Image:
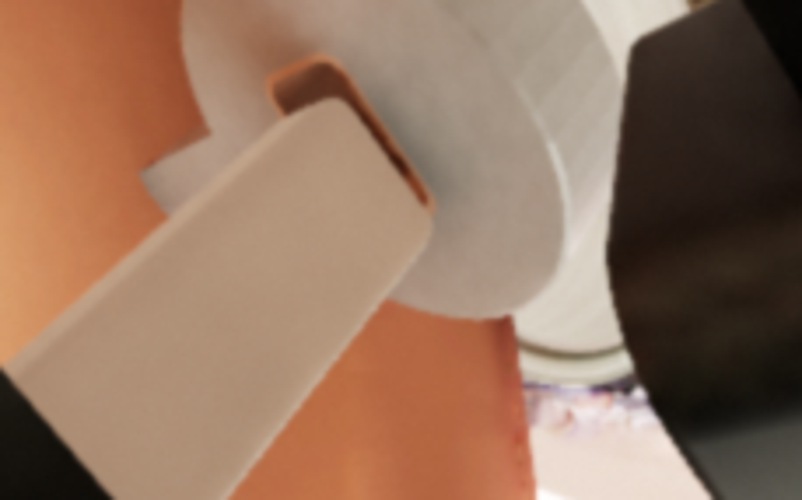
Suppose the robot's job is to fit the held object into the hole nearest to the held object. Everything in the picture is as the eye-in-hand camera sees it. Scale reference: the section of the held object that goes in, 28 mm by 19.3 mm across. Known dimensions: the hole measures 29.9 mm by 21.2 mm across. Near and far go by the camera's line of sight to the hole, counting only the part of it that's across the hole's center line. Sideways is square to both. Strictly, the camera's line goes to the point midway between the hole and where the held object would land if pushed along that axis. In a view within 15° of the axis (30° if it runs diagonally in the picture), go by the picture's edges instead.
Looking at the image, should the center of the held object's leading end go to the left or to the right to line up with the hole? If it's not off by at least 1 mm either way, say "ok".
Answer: Left
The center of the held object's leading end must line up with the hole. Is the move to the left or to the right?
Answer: Left
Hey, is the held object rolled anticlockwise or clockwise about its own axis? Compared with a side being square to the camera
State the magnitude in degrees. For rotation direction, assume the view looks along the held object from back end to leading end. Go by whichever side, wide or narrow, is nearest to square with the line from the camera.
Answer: 17.6 deg clockwise
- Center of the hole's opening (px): (346, 144)
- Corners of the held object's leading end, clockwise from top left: (289, 115), (346, 89), (443, 222), (377, 234)
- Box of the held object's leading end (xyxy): [289, 89, 443, 234]
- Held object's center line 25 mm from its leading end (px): (264, 271)
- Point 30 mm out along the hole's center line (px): (223, 267)
